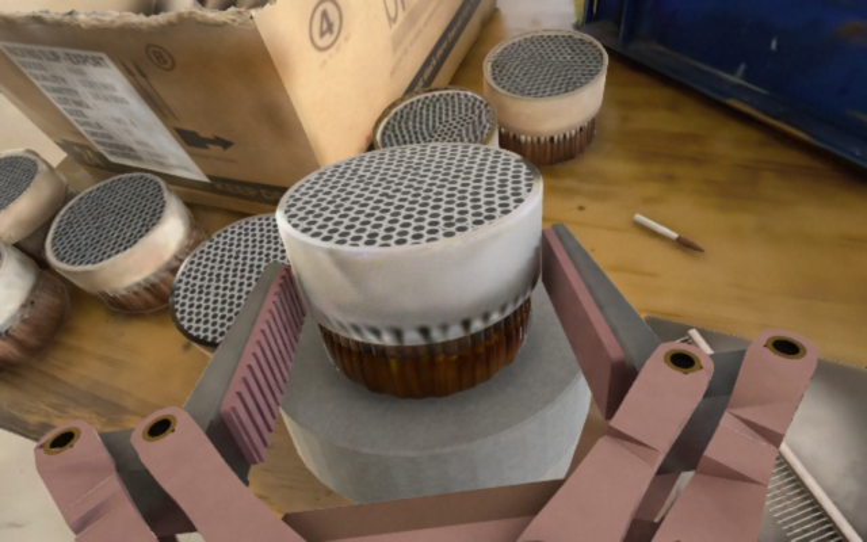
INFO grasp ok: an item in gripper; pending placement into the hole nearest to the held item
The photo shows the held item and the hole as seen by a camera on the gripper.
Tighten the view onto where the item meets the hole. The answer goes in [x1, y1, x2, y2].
[240, 50, 670, 480]
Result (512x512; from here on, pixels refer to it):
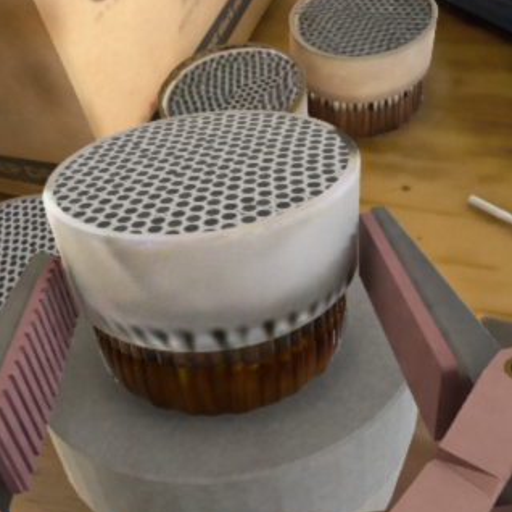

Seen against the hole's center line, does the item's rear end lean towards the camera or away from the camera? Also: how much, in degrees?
1 degree towards

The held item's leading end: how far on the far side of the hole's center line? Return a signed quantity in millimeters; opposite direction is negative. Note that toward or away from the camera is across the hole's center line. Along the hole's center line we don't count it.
-8

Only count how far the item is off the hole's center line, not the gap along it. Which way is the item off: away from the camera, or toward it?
toward

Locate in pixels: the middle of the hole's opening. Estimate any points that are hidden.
(222, 316)

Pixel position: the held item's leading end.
(223, 326)

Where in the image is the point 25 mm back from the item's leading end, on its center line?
(213, 260)

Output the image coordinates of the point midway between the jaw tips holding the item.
(212, 241)

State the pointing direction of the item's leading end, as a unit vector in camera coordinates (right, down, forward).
[0.11, 0.83, 0.54]

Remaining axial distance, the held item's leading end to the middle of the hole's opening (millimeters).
2 mm

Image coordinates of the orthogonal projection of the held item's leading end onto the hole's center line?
(222, 311)

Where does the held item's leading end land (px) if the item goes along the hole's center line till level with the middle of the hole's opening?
(224, 332)

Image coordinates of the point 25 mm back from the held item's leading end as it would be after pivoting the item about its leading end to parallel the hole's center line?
(212, 260)

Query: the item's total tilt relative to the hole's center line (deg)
1
